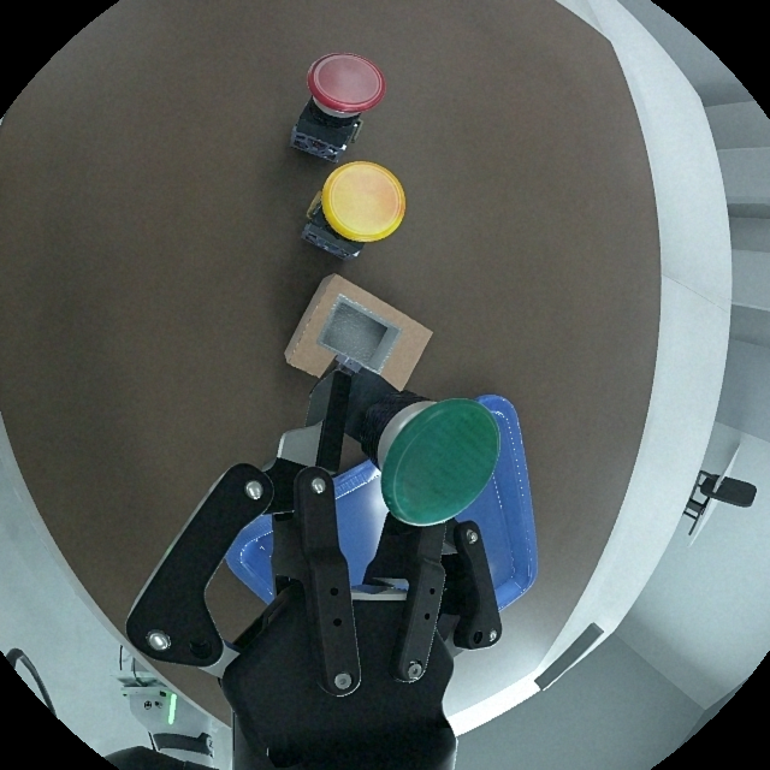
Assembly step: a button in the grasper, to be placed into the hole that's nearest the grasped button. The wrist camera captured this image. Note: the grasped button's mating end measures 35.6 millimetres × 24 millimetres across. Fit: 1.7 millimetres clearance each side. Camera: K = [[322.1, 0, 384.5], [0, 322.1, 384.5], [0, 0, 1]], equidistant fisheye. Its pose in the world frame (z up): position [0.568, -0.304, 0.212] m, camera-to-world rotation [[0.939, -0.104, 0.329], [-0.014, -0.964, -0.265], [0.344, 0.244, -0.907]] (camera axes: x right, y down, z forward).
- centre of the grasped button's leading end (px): (350, 394)
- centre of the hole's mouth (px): (360, 335)
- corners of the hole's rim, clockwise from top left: (341, 297), (399, 330), (377, 371), (318, 342)
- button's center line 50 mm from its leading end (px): (399, 434)
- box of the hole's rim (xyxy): [318, 297, 399, 371]
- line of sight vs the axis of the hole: 17 degrees
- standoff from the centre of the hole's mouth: 31.7 mm
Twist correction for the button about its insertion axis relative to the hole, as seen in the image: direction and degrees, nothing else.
counterclockwise 11°
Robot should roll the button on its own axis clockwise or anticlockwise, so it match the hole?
anticlockwise
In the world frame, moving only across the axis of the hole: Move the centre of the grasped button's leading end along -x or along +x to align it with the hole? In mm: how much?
+x, 14.6 mm
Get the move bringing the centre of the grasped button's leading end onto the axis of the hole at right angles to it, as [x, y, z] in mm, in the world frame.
[14.6, 23.4, 0.0]
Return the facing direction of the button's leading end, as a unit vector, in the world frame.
[-0.09, 0.01, -1.00]
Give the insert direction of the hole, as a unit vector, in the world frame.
[0.00, 0.00, -1.00]
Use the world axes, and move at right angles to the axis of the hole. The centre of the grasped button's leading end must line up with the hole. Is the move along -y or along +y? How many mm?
+y, 23.4 mm
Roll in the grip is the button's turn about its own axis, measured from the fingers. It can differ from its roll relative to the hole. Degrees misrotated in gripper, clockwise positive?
+12°
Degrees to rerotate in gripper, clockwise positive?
-12°
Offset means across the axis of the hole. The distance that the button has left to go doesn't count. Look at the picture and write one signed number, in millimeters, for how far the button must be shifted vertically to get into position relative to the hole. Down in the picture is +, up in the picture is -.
-23.6 mm
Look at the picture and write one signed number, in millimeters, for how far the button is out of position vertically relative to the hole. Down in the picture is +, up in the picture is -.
+23.6 mm
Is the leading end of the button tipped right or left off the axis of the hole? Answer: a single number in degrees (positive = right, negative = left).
-5
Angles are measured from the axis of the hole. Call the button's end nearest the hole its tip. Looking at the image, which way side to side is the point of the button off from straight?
Left
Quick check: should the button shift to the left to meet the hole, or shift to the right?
It should shift to the right.
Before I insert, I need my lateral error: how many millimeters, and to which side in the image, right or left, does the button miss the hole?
14.3 mm, left
